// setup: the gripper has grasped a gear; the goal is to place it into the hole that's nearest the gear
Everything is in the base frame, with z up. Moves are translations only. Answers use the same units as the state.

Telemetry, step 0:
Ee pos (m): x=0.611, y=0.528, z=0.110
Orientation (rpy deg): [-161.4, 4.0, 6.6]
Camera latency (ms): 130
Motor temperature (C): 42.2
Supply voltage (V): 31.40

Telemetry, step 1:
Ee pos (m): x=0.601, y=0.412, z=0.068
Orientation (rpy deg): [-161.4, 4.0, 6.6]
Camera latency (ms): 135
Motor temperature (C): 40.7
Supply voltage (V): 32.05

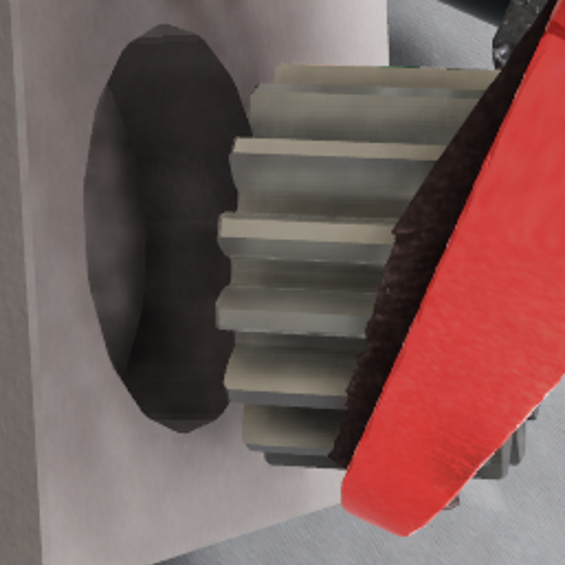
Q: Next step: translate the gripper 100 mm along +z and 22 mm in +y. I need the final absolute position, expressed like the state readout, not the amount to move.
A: x=0.601, y=0.434, z=0.168

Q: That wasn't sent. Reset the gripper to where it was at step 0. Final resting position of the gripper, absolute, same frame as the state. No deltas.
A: x=0.611, y=0.528, z=0.110
